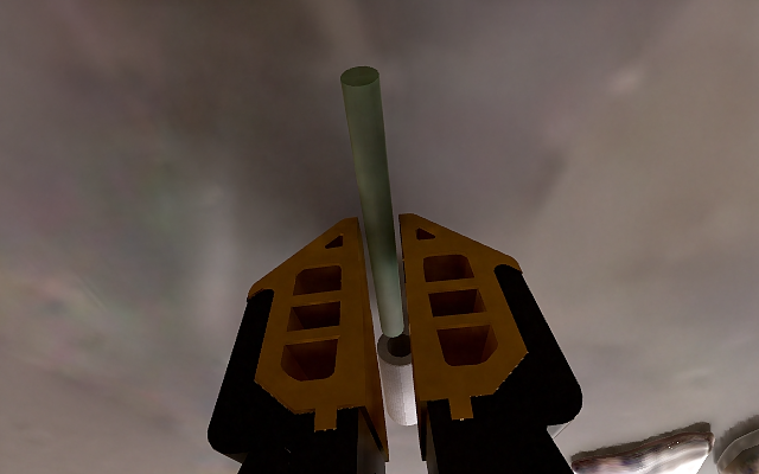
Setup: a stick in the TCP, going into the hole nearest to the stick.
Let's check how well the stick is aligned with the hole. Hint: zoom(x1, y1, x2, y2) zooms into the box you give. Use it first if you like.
zoom(290, 200, 450, 360)
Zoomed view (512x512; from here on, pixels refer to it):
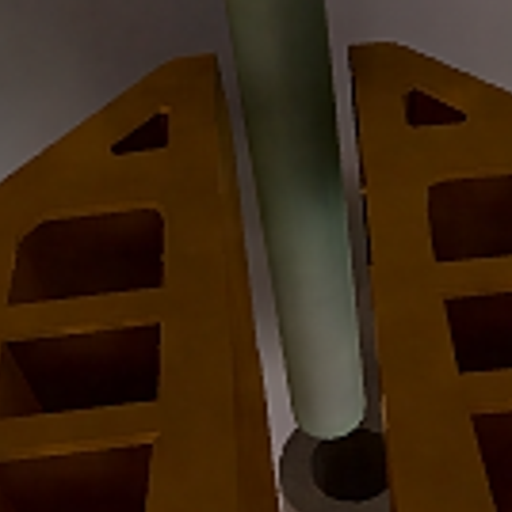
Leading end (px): (328, 406)
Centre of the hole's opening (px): (354, 464)
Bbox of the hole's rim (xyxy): [308, 427, 399, 502]
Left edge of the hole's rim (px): (308, 469)
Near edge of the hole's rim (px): (358, 502)
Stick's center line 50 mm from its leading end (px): (287, 96)
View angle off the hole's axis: 36 deg
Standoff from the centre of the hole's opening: 13.5 mm
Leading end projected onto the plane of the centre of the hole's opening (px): (337, 479)

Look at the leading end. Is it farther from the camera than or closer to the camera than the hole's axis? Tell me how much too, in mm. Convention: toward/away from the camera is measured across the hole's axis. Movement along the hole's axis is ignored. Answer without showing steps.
Closer, 1.8 mm

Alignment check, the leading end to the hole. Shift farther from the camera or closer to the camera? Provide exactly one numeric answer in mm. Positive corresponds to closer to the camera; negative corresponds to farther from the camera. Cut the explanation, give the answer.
-1.8

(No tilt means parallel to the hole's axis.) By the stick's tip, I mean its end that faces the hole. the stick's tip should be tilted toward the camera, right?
yes
